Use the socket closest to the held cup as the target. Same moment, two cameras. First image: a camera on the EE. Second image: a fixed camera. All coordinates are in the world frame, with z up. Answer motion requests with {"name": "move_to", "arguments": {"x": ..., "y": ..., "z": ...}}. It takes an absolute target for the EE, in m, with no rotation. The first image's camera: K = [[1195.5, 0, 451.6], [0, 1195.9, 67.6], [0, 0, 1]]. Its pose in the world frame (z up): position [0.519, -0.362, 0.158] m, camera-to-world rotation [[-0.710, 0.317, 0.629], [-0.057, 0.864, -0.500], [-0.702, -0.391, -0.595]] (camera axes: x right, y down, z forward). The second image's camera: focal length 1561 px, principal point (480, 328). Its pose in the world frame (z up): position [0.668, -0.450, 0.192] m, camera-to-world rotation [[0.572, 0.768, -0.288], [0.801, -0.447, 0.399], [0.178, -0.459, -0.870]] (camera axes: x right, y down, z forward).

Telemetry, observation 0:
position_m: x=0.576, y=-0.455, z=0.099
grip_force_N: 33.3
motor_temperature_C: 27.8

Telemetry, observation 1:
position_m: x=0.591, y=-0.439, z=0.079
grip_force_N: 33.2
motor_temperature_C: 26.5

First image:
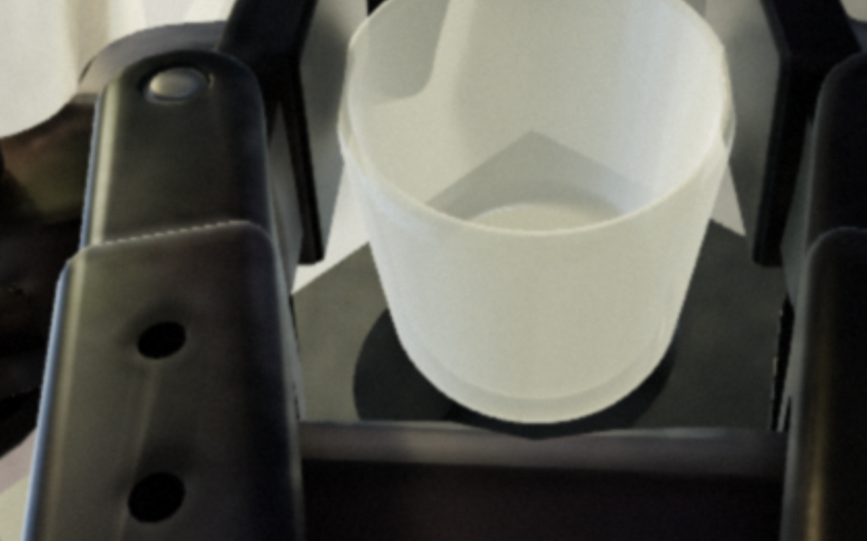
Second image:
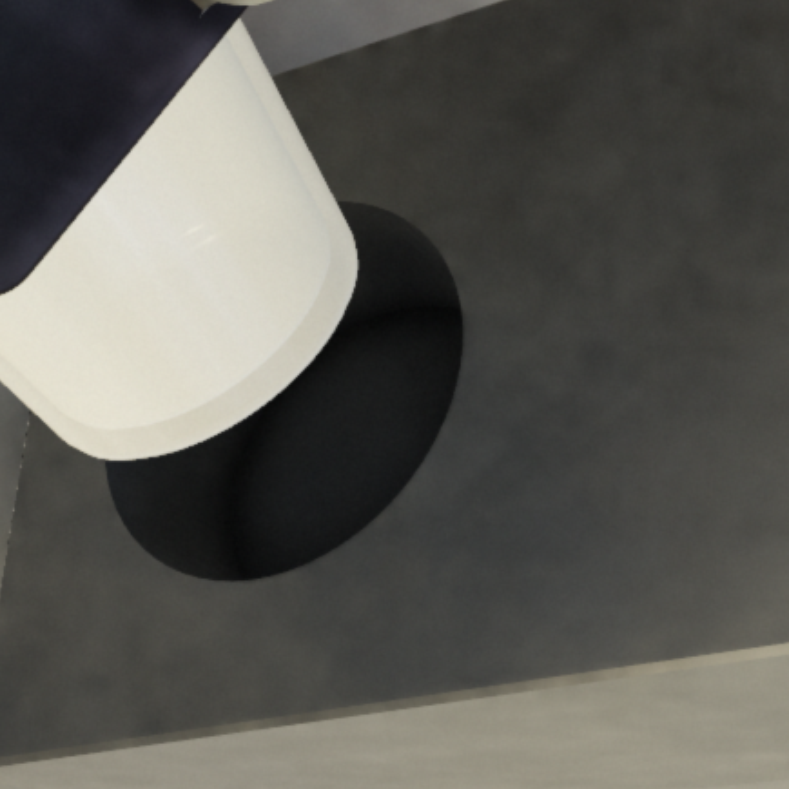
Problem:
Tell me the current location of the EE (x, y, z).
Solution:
x=0.591, y=-0.439, z=0.079
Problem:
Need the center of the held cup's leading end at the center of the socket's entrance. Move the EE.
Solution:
{"name": "move_to", "arguments": {"x": 0.597, "y": -0.435, "z": 0.076}}
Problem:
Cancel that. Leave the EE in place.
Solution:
{"name": "move_to", "arguments": {"x": 0.591, "y": -0.439, "z": 0.079}}
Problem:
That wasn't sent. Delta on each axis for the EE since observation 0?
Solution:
x=0.015, y=0.016, z=-0.020
